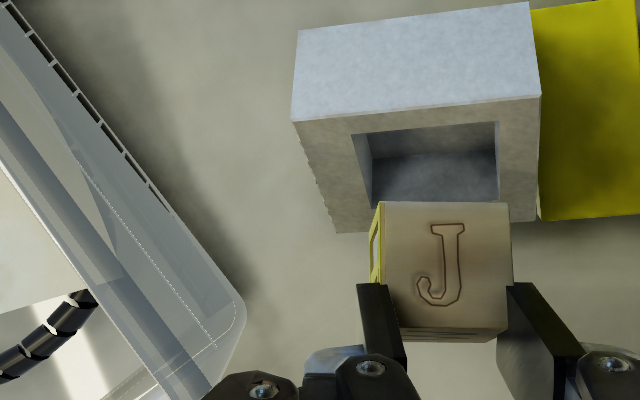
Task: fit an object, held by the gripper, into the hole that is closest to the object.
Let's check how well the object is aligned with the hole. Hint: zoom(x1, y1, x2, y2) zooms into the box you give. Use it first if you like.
zoom(240, 30, 610, 400)
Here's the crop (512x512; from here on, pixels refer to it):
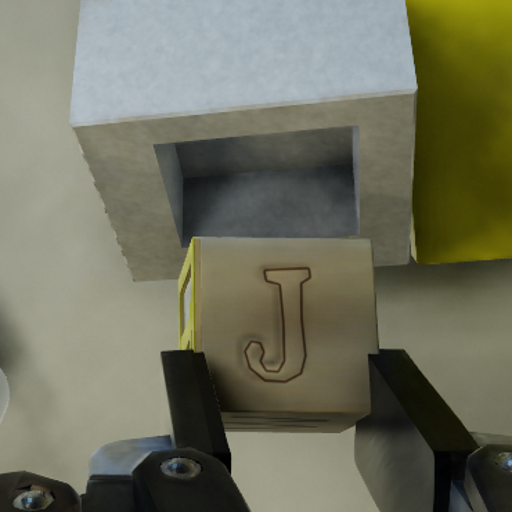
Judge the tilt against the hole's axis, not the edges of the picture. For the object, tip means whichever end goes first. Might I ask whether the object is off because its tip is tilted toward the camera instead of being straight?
Yes
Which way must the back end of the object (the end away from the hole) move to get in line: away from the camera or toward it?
Toward it
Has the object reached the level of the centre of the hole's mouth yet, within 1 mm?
No
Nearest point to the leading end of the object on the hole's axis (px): [263, 252]
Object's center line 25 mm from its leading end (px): [273, 399]
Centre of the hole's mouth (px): [261, 192]
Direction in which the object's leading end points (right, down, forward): [0.01, -0.95, 0.30]
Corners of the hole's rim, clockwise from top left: [150, 144], [358, 125], [361, 235], [182, 247]
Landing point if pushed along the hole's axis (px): [265, 201]
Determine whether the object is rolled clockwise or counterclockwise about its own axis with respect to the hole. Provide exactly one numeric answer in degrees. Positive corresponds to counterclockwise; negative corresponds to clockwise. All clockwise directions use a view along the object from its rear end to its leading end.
-13
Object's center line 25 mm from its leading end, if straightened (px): [272, 388]
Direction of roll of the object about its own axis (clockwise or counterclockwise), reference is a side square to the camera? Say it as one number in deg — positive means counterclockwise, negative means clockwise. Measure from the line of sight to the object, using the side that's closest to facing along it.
-9
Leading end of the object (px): [268, 260]
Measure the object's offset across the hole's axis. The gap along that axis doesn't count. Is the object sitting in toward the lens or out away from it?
out
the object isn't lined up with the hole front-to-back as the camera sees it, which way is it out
back, away from the camera
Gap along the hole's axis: 12.9 mm
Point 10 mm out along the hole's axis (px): [263, 238]
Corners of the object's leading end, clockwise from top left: [190, 235], [372, 237], [334, 282], [178, 280]
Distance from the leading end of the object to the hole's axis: 3.1 mm
